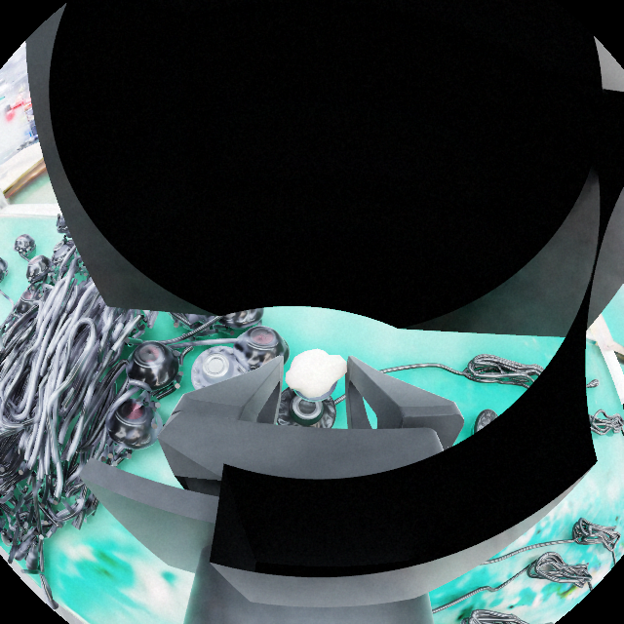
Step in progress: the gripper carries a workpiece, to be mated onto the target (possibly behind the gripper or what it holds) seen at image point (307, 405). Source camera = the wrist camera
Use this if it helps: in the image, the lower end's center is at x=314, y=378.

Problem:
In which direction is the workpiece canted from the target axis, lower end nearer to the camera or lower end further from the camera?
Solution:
further
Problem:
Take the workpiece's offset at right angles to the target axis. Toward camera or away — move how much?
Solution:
6.6 mm toward the camera.
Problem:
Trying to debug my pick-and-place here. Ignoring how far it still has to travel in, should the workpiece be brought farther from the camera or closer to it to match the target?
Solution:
Closer
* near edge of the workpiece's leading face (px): x=307, y=401
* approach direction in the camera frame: [-0.11, 0.60, 0.79]
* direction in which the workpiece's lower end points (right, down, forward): [-0.02, 0.41, 0.91]
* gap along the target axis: 27.0 mm
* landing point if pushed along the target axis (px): x=309, y=395
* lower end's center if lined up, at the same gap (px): x=312, y=390
